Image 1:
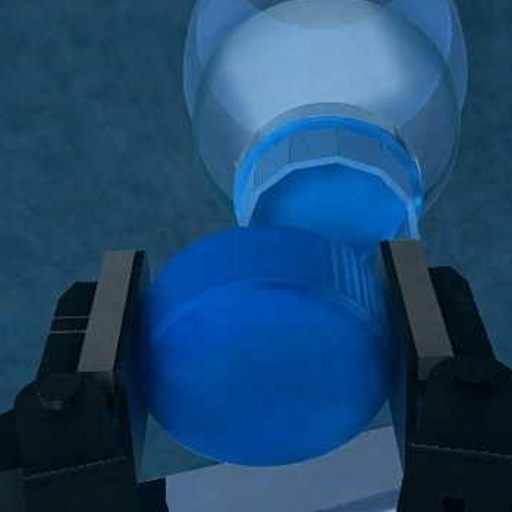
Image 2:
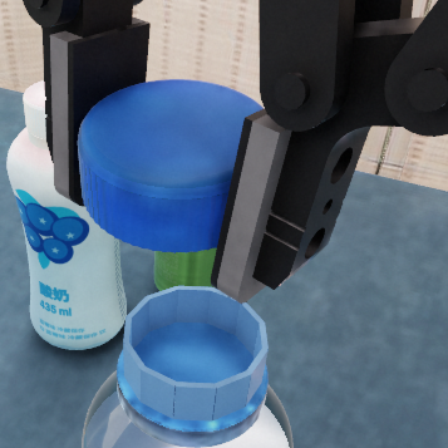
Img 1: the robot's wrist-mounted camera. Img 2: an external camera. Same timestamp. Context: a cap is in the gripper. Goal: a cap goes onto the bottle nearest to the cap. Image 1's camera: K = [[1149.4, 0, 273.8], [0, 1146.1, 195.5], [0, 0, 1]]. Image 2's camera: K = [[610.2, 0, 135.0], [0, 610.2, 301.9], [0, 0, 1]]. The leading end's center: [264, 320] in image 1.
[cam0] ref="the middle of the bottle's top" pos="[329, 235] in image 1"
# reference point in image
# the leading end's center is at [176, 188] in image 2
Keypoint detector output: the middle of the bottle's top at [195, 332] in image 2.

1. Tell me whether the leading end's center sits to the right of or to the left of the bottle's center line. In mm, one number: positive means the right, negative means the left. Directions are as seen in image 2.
-6.5
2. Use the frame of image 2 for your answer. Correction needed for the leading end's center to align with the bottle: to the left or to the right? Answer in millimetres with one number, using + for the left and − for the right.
-6.5
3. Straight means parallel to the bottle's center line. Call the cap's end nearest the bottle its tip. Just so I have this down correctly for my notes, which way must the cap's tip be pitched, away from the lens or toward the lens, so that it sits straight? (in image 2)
Toward
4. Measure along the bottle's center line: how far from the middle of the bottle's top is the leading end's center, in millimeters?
32.5 mm
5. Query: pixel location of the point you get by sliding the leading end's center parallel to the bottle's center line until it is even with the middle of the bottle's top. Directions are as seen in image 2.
[170, 301]
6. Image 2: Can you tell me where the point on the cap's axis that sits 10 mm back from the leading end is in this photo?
[177, 149]
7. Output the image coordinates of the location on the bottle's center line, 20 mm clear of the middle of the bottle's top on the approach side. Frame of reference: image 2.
[201, 266]
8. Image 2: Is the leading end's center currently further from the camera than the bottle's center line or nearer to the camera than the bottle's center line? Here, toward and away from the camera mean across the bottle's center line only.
Further
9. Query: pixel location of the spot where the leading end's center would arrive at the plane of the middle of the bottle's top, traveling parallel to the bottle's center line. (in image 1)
[268, 216]
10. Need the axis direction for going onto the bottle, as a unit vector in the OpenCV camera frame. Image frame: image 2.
[0.00, 0.74, 0.67]
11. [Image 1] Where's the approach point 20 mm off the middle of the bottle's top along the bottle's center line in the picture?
[331, 296]
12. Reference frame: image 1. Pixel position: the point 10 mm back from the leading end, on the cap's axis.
[266, 362]
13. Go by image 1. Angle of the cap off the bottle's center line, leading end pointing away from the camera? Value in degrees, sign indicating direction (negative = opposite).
-5
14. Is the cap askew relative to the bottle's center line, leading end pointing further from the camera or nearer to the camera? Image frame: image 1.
Nearer
